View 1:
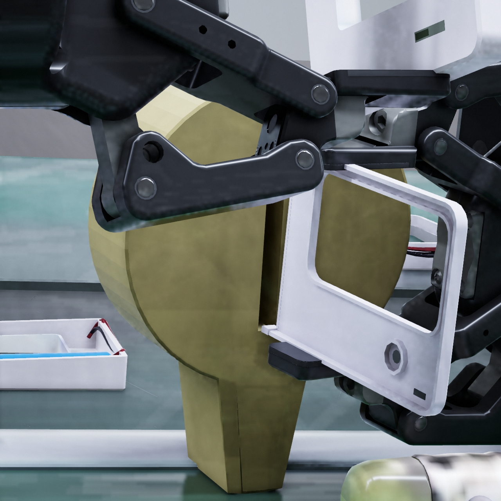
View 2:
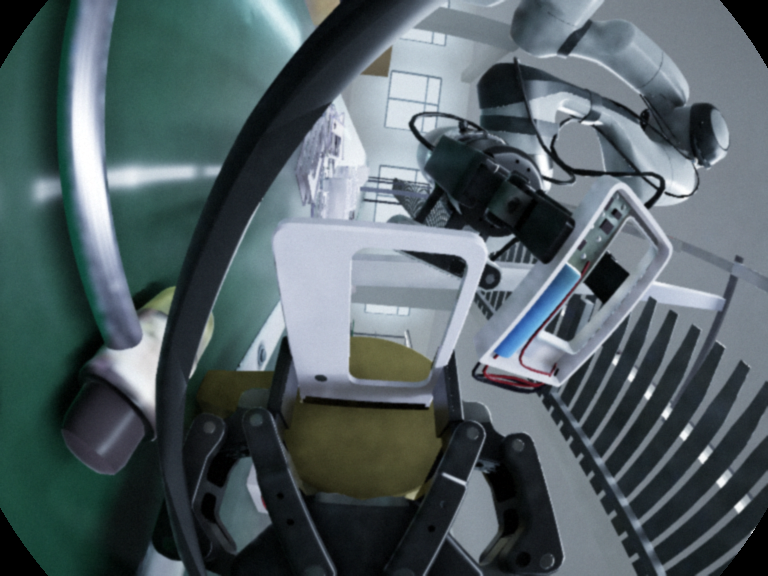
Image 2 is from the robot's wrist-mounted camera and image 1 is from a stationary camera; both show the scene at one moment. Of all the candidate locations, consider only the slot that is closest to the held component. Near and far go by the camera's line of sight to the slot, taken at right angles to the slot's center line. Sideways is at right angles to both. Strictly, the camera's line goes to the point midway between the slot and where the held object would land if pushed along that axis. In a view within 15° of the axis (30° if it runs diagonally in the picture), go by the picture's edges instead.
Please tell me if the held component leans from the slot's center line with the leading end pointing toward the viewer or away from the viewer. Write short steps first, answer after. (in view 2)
If it were straight, the held component would be seen about 36° from end-on
It's seen about 29° from end-on
Its rear end leans 36 - 29 = 7° toward the viewer, so its leading end points away from the viewer
Answer: away
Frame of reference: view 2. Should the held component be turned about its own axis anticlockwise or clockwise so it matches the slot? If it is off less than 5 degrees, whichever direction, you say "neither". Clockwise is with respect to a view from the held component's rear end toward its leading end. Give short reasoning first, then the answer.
Across its leading end, its midline runs from (301, 394) to (428, 402)
Matched to the slot, that would run from (301, 395) to (428, 401)
So it's rolled about 1° clockwise
Answer: neither
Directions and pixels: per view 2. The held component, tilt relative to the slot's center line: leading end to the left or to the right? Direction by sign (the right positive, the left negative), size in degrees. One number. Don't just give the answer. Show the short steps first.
Leading end at (365, 400)
50 mm back along its center line: (371, 337)
If it were straight, that would be at (374, 326)
The difference has a component of 2.0 px to the left
At about 2.52 px/mm, that's 2.0 / 2.52 = 0.8 mm
Its rear end leans asin(0.8 / 50) = 1° that way, so its leading end points to the right
Answer: 1
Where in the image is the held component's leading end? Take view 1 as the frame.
(277, 237)
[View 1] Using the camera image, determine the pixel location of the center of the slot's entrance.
(272, 234)
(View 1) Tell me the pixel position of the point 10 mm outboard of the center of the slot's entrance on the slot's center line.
(285, 241)
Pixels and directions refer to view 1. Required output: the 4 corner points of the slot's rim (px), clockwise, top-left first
(270, 137), (288, 136), (275, 330), (257, 330)
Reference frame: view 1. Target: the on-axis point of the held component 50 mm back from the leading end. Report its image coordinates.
(359, 274)
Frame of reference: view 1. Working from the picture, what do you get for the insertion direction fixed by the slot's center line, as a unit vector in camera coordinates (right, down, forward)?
[-0.41, -0.22, 0.89]
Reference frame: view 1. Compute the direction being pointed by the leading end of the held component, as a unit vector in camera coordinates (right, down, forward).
[-0.52, -0.24, 0.82]
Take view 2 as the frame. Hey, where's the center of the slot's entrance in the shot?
(365, 403)
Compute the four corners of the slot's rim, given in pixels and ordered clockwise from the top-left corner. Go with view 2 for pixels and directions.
(302, 393), (427, 400), (429, 409), (300, 402)
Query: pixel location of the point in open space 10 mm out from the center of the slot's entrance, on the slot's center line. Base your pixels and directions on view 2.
(366, 391)
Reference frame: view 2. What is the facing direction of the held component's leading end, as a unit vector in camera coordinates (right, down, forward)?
[-0.09, 0.77, 0.64]
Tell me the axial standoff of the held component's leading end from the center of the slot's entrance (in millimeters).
3.1 mm
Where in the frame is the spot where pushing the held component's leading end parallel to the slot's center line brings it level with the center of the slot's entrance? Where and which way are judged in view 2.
(365, 403)
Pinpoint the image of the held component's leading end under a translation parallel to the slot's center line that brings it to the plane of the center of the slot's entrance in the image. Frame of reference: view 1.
(273, 235)
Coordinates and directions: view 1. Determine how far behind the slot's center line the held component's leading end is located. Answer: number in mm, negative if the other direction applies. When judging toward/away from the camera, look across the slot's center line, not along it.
0.3
